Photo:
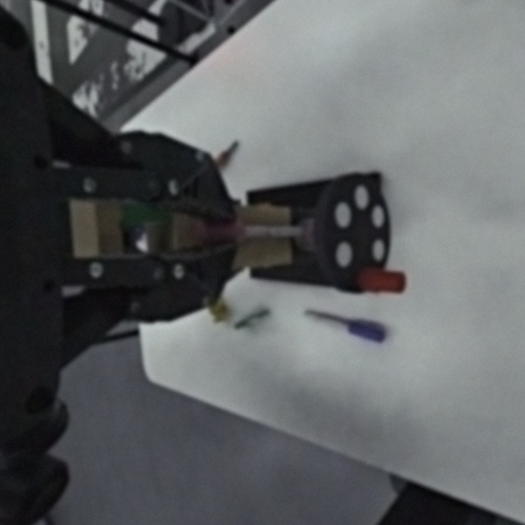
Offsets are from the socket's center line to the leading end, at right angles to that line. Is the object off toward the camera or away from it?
away
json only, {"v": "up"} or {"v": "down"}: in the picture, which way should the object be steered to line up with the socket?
{"v": "down"}
